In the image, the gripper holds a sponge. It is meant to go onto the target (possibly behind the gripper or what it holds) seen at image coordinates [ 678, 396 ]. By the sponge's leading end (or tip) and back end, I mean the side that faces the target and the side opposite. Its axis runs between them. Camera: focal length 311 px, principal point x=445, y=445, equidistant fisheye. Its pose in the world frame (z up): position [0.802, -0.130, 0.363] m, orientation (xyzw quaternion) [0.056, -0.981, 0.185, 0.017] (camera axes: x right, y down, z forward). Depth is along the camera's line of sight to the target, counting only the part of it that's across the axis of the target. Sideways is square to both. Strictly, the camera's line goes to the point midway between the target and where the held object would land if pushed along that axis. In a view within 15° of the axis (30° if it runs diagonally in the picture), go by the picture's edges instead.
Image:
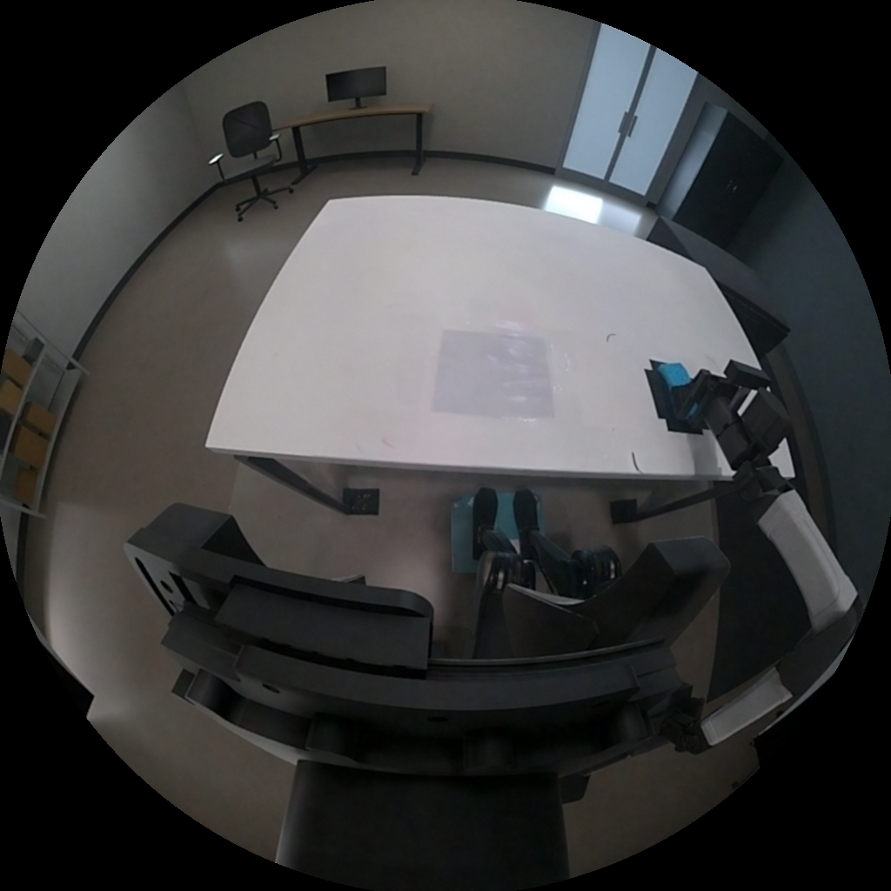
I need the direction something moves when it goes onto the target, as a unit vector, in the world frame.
[0.00, 0.00, -1.00]
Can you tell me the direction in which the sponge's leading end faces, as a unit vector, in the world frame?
[0.01, 0.00, -1.00]
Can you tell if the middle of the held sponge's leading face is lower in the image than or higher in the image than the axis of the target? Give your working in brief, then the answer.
Leading end at x=678, y=392, target at x=678, y=396
Gap along the axis ≈ 2.1 mm
Pushed straight on, it lands at x=678, y=392
Its miss has a component of 3.2 px toward the top of the picture
Scale that way ≈ 0.52 px/mm
Offset = 3.2 / 0.52 = 6.2 mm
=> Higher
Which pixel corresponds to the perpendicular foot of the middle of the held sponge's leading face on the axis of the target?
x=679, y=395
